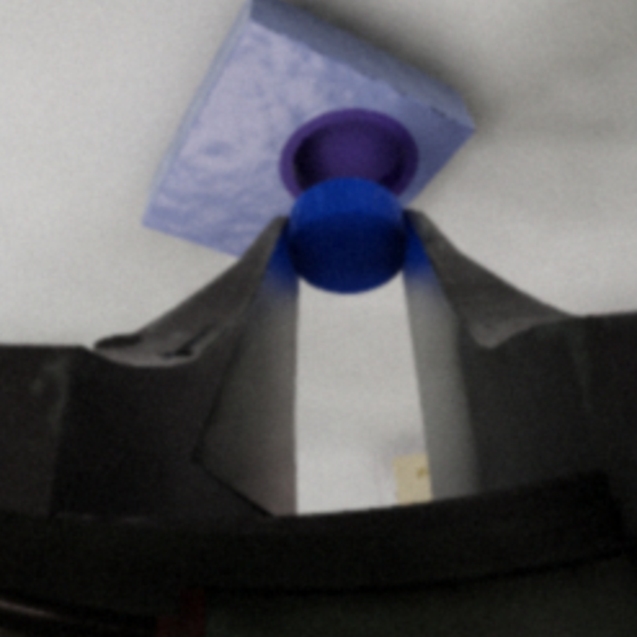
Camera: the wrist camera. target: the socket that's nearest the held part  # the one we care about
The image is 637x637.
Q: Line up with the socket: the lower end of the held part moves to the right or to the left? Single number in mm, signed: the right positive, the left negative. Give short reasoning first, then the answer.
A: Leading end at (347,223), socket at (349,166)
Gap along the axis ≈ 22.6 mm
Pushed straight in, it lands at (340,167)
Its miss has a component of 9.4 px to the left
Scale that way ≈ 3.44 px/mm
Offset = 9.4 / 3.44 = 2.7 mm
Final answer: +2.7
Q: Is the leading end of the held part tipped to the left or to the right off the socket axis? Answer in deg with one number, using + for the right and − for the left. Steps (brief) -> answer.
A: Leading end at (347,223)
10 mm back along its center line: (347,250)
If it were straight, that would be at (350,252)
The difference has a component of 2.7 px to the left
At about 4.0 px/mm, that's 2.7 / 4.0 = 0.7 mm
Its tail end leans asin(0.7 / 10) = 4° that way, so its leading end points to the right
Final answer: +4
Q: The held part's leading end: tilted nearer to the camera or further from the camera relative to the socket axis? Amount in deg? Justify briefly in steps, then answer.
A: If it were straight, the held part would be seen about 46° from end-on
It's seen about 42° from end-on
Its tail end leans 46 - 42 = 4° nearer to the camera, so its leading end points further from the camera
Final answer: Further, 4°
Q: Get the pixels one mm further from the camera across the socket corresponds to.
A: 2.6
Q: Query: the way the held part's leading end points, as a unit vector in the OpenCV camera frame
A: [-0.03, -0.63, 0.77]
